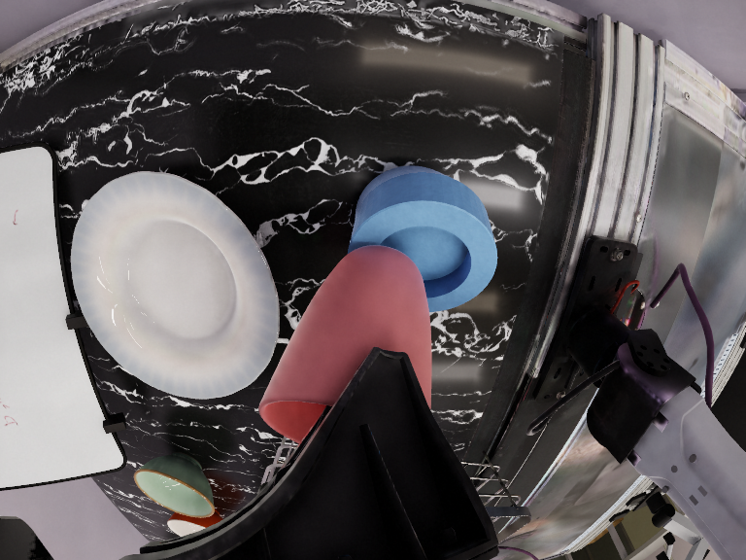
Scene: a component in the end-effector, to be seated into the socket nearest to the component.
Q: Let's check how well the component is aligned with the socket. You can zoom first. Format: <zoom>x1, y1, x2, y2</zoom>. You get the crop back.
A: <zoom>210, 140, 530, 460</zoom>
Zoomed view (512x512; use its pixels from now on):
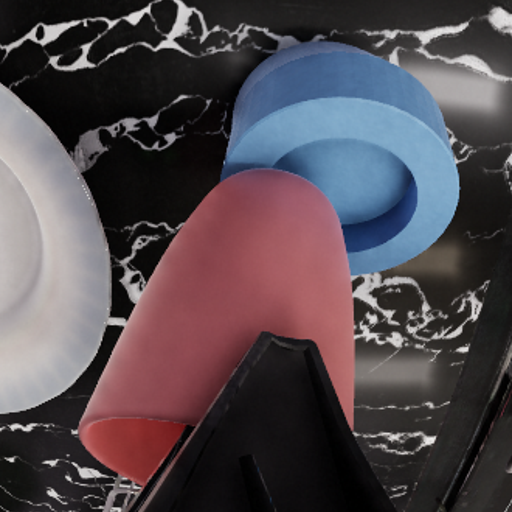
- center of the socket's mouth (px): (339, 201)
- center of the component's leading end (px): (273, 216)
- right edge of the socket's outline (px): (416, 206)
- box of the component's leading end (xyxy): [211, 165, 336, 258]
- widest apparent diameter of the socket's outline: 156 px
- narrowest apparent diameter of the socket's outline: 115 px
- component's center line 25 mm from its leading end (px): (261, 262)
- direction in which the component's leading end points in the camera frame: [0.18, -0.70, 0.69]
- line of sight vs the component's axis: 45 deg
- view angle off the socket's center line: 43 deg
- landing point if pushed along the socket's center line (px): (273, 212)
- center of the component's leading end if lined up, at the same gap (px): (339, 204)

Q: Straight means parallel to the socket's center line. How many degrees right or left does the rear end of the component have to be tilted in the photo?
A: 5° right.

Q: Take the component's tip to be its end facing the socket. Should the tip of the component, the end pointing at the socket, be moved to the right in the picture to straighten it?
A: No

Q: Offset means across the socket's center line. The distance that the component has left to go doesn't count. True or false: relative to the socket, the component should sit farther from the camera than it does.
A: False

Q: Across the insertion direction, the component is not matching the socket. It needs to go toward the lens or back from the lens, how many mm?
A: Toward the lens, 8.4 mm.
